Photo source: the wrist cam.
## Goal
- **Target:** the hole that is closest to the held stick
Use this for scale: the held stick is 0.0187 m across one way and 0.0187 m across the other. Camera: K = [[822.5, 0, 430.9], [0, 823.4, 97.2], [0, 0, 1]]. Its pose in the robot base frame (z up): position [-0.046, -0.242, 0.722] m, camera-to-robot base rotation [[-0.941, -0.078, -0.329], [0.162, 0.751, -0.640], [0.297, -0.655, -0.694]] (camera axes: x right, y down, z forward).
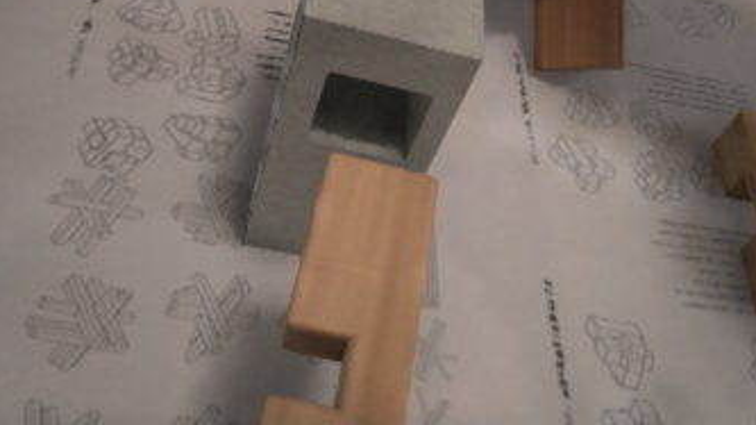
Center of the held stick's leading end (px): (375, 194)
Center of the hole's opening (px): (368, 119)
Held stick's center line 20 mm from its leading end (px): (354, 298)
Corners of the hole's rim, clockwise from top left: (328, 70), (434, 96), (404, 162), (306, 140)
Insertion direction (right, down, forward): [0.03, -0.72, 0.69]
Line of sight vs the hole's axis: 48°
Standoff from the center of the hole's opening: 20.9 mm
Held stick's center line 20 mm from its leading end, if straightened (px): (365, 298)
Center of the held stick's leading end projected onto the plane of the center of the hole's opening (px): (383, 104)
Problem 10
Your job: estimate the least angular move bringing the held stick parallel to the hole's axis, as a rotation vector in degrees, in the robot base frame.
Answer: [2, 0, 5]
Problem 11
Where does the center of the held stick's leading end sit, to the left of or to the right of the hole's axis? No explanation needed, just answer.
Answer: Right
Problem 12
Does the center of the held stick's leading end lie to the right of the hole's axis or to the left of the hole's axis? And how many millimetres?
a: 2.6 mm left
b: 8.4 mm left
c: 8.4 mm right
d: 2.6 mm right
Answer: d
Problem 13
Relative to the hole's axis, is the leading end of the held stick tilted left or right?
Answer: Right
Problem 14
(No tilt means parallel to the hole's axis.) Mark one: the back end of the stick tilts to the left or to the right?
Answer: left
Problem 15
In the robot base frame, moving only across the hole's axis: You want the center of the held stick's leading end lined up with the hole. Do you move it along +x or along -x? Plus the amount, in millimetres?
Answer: +x, 1.7 mm
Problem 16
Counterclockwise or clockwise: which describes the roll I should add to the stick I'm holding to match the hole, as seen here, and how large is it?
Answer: Clockwise, 4°.
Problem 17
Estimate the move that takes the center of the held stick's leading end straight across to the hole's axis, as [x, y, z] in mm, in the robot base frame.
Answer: [1.7, -0.4, -4.9]
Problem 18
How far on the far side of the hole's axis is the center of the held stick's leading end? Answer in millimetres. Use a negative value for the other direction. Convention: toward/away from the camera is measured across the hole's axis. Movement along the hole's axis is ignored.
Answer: -4.4
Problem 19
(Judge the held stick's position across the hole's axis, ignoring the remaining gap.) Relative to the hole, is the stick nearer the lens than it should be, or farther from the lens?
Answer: Nearer
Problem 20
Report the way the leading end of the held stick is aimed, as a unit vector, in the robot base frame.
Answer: [-0.28, -0.96, 0.04]
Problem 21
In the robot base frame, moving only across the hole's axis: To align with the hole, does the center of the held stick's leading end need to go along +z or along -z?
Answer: -z
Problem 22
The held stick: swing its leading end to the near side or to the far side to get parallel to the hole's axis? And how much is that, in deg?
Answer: Far side, 1°
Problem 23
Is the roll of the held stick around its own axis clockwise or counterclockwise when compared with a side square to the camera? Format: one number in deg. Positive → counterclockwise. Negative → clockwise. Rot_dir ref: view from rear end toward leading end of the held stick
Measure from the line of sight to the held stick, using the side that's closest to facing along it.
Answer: -4
